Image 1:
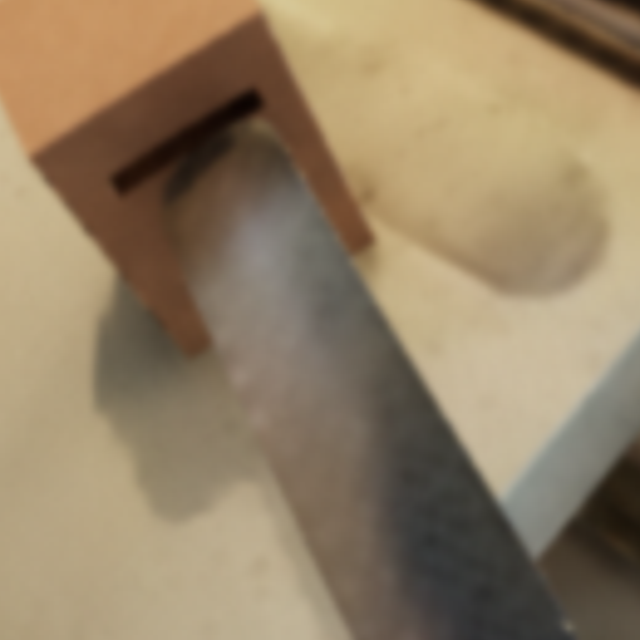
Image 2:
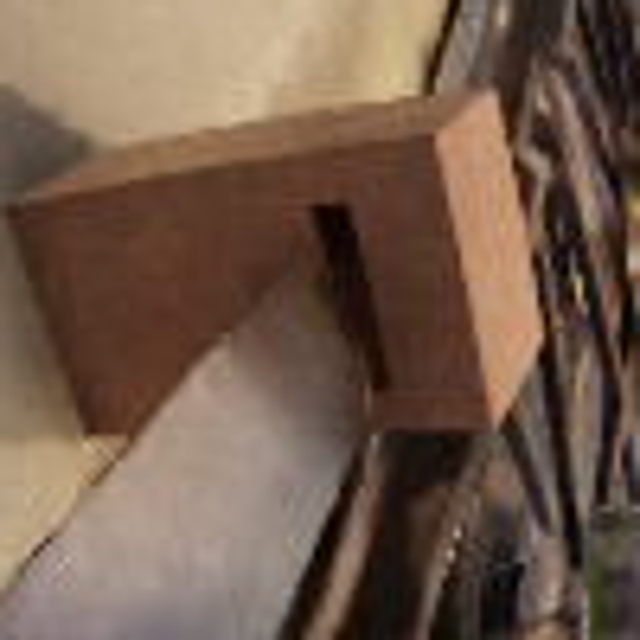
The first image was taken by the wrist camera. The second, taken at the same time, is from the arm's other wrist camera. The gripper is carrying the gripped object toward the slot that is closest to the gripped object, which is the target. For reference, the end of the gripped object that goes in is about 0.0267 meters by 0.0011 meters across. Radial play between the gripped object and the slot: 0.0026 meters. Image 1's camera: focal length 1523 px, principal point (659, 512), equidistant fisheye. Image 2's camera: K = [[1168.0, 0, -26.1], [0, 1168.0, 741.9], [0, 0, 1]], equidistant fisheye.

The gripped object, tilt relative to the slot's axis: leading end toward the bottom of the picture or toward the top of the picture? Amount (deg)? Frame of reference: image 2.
Down, 6 degrees
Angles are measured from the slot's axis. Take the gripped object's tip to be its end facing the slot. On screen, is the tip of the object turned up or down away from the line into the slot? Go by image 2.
down
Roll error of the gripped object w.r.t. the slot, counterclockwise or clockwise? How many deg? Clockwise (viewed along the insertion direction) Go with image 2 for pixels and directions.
Counterclockwise, 13 degrees
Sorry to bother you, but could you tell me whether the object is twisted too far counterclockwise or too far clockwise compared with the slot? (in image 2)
Counterclockwise
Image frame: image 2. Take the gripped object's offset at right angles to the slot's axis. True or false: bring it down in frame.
False
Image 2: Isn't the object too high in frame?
No
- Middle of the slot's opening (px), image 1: (185, 141)
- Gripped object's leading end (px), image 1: (200, 146)
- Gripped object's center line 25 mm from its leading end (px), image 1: (243, 227)
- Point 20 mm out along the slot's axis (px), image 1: (229, 214)
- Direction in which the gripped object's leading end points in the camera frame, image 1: [-0.49, -0.71, 0.51]
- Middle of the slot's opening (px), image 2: (354, 300)
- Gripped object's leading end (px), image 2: (344, 315)
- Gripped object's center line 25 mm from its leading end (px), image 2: (313, 370)
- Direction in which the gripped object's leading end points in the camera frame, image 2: [0.43, -0.61, 0.66]
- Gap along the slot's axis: 2 mm
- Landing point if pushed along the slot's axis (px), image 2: (347, 311)
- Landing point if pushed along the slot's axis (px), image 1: (196, 141)
